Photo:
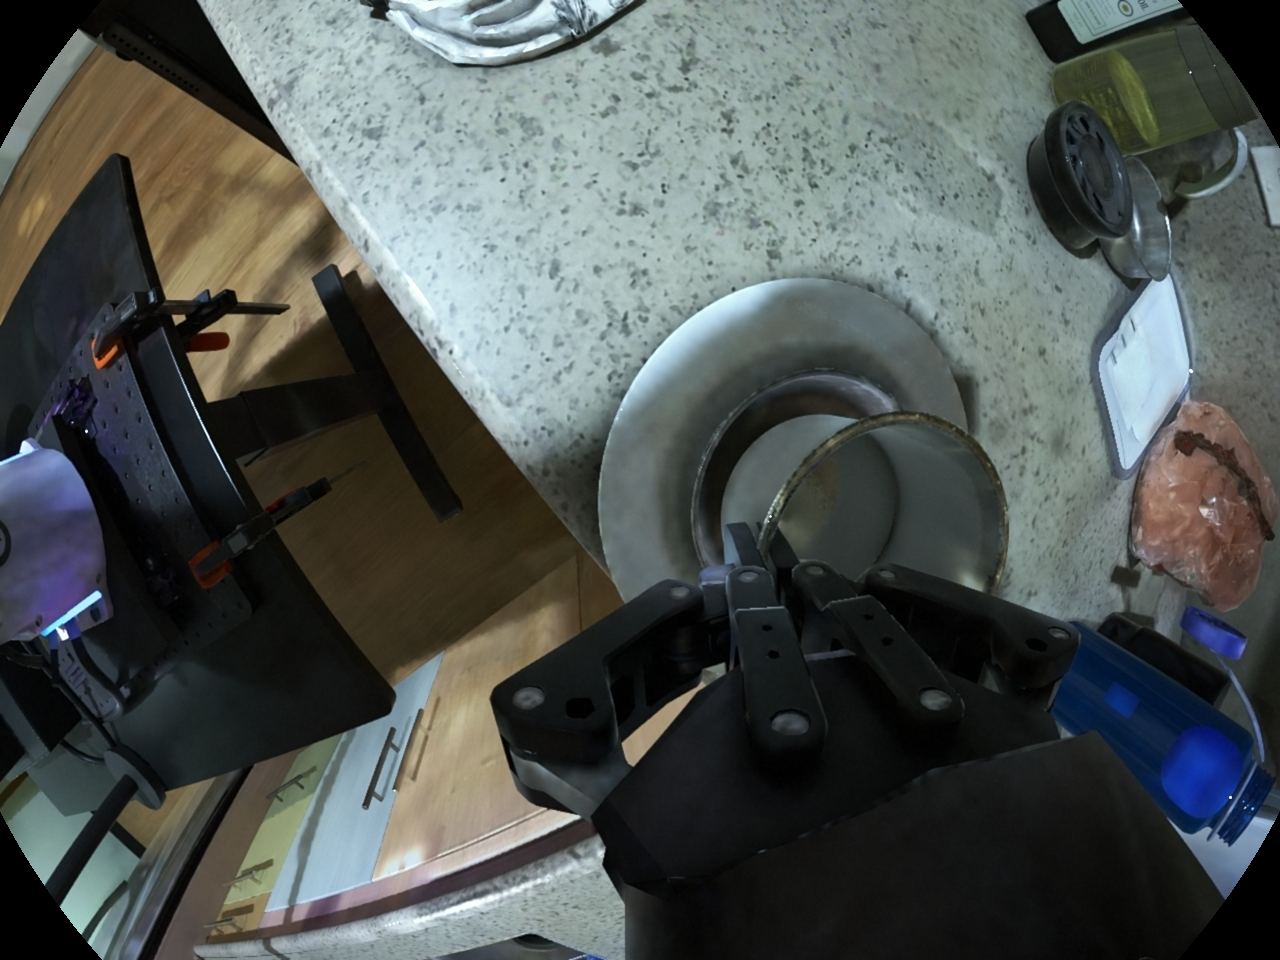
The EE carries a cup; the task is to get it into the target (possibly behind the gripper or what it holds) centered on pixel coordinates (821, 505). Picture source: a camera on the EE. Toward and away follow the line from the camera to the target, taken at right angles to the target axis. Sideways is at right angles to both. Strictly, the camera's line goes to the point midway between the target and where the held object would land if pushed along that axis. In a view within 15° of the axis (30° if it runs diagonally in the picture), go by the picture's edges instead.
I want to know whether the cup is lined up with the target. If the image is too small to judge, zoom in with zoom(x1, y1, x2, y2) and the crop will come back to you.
zoom(480, 260, 950, 730)
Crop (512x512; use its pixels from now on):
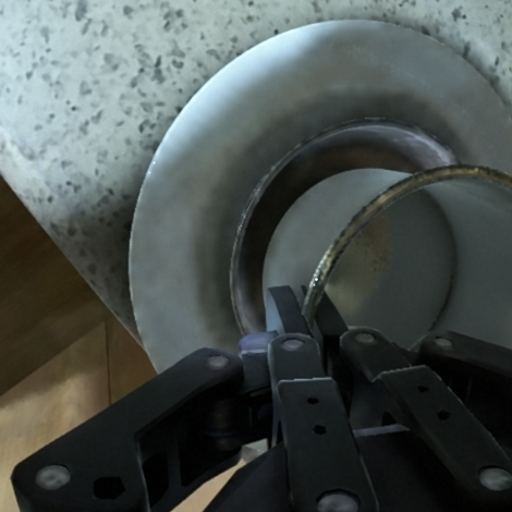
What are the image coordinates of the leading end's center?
(365, 275)
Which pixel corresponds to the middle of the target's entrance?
(372, 266)
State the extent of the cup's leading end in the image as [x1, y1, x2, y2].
[263, 170, 454, 373]
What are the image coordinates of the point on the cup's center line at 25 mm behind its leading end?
(387, 290)
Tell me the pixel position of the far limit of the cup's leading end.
(437, 322)
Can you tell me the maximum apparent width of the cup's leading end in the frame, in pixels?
208
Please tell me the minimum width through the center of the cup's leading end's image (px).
186
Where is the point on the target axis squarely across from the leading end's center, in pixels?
(382, 273)
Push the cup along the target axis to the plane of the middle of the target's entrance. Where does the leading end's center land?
(355, 269)
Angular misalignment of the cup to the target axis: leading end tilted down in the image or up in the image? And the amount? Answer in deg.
0.7 deg down
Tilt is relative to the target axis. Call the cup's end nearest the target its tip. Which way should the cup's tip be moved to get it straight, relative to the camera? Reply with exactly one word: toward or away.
toward
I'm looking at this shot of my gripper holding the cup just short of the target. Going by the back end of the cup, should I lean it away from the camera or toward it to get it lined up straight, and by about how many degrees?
Away from the camera, 7.9°
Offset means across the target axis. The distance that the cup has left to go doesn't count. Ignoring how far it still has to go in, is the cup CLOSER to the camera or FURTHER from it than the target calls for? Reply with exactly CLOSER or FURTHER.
CLOSER
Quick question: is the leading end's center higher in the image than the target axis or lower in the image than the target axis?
Lower
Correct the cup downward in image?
No
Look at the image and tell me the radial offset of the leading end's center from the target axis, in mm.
9
